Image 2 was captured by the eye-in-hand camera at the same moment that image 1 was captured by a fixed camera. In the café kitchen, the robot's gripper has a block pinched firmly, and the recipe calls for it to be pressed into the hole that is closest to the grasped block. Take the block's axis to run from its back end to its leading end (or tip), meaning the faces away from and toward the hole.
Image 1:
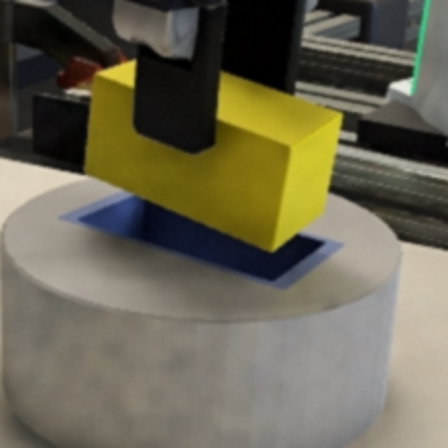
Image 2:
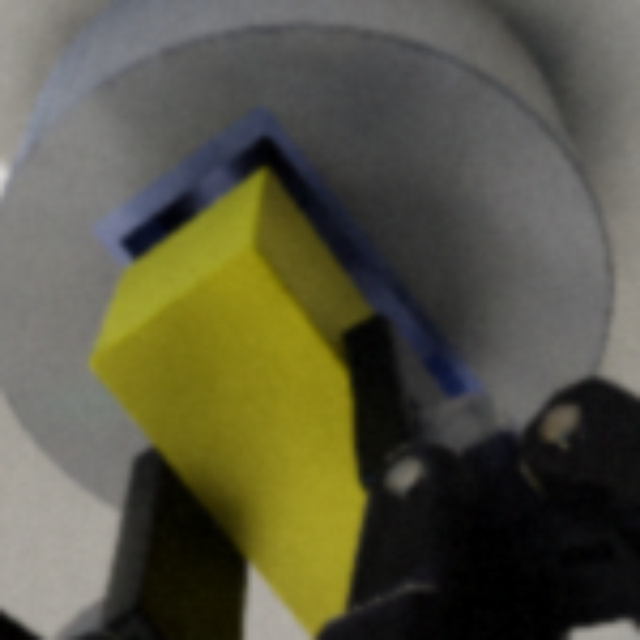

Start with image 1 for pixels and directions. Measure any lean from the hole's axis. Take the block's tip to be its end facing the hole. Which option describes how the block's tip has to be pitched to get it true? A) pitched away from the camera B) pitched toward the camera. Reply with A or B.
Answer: B

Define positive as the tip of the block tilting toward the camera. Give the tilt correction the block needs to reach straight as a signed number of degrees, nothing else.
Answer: 5.6

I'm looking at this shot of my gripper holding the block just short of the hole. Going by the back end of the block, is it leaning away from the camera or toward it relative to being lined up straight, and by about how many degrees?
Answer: Toward the camera, 5.6°

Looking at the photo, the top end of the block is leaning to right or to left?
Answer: right

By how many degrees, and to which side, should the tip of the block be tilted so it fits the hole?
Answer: 3.6° to the right

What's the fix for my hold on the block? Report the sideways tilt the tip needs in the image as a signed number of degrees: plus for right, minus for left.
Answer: 3.6°
